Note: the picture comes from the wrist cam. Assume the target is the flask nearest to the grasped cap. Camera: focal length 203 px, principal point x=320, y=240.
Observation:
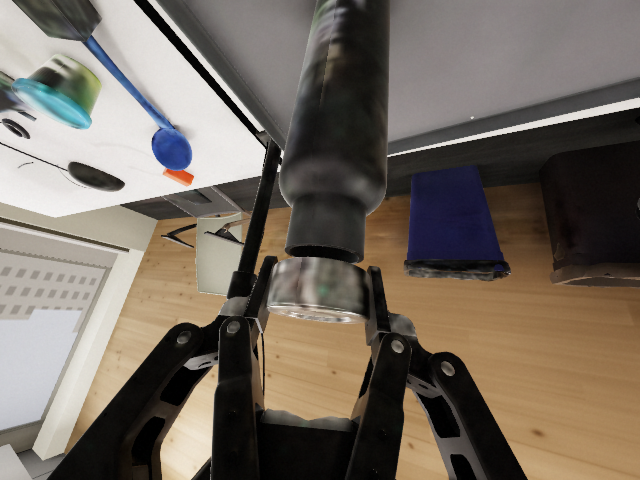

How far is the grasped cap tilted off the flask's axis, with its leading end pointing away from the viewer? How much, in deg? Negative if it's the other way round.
9

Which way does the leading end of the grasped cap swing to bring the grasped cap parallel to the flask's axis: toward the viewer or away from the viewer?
toward

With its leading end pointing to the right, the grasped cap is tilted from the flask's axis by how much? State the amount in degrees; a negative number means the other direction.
-1

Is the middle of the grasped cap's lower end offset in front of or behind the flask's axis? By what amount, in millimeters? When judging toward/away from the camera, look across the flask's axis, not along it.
Can't tell exactly from this view: probably between 10.0 mm in front and 1.0 mm behind. A closer look or another angle would help.

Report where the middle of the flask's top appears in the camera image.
x=323, y=256

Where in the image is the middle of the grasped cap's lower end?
x=321, y=274

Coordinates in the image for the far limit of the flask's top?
x=322, y=264

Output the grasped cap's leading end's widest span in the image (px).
96

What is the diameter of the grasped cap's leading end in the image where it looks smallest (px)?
30

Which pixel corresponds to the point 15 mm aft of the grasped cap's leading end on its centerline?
x=318, y=300

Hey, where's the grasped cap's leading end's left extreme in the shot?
x=274, y=269

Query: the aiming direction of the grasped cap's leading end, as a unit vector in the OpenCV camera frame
[0.10, -0.89, 0.45]

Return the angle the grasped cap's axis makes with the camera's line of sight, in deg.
73

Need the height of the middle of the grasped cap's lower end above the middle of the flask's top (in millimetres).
11.4

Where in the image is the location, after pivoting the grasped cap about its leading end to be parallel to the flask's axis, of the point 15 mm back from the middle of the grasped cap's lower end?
x=318, y=301

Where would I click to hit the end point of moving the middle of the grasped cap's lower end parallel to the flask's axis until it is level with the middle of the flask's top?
x=323, y=256
